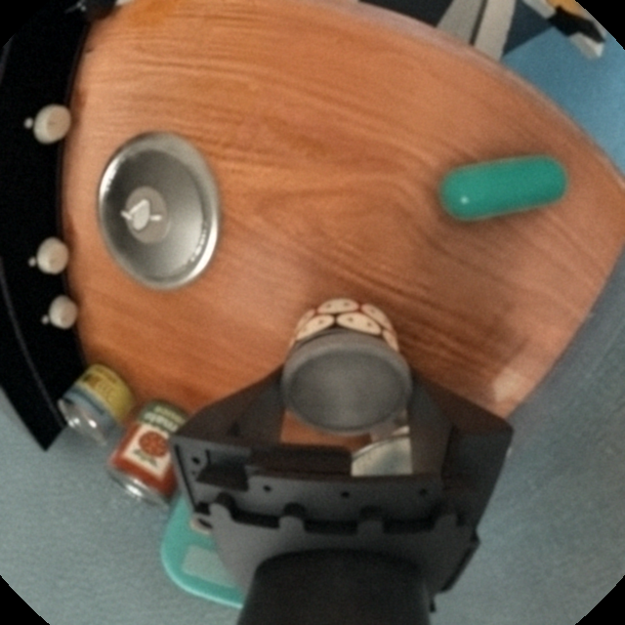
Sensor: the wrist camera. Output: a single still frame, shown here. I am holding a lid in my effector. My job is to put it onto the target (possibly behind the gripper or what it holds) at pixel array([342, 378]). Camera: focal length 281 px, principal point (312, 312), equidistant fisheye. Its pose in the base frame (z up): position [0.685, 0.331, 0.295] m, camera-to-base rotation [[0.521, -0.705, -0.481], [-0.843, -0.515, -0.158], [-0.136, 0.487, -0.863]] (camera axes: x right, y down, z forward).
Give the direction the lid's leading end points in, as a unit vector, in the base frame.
[-0.02, 0.04, -1.00]

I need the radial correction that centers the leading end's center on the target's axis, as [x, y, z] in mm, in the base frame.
[0.5, 3.1, 0.0]

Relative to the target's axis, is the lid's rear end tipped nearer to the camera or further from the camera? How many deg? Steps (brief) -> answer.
If it were straight, the lid would be seen about 44° from end-on
It's seen about 44° from end-on
Its rear end leans 44 - 44 = 0°
Answer: 0°

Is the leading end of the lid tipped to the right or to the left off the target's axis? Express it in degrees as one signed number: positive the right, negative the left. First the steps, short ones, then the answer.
Leading end at (346, 385)
10 mm back along its center line: (346, 399)
If it were straight, that would be at (345, 399)
The difference has a component of 0.9 px to the right
At about 2.01 px/mm, that's 0.9 / 2.01 = 0.4 mm
Its rear end leans asin(0.4 / 10) = 2° that way, so its leading end points to the left
Answer: -2

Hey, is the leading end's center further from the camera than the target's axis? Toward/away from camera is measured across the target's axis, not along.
Yes

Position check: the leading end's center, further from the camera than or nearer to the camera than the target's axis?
Further

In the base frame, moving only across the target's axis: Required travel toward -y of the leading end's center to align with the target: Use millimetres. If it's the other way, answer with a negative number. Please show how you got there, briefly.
Move to the right ≈ -2.4 mm, along [0.54, -0.84, 0.00]
Move further from the camera ≈ -2.1 mm, along [-0.84, -0.54, 0.00]
y: -2.4 × -0.84 + -2.1 × -0.54 = 3.2 mm
Answer: -3.2
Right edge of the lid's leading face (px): (408, 386)
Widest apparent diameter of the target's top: 119 px
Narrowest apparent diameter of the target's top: 88 px
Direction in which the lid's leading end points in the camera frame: [0.09, -0.49, 0.87]
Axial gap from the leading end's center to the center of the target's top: 2.5 mm
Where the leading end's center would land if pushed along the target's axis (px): (346, 382)
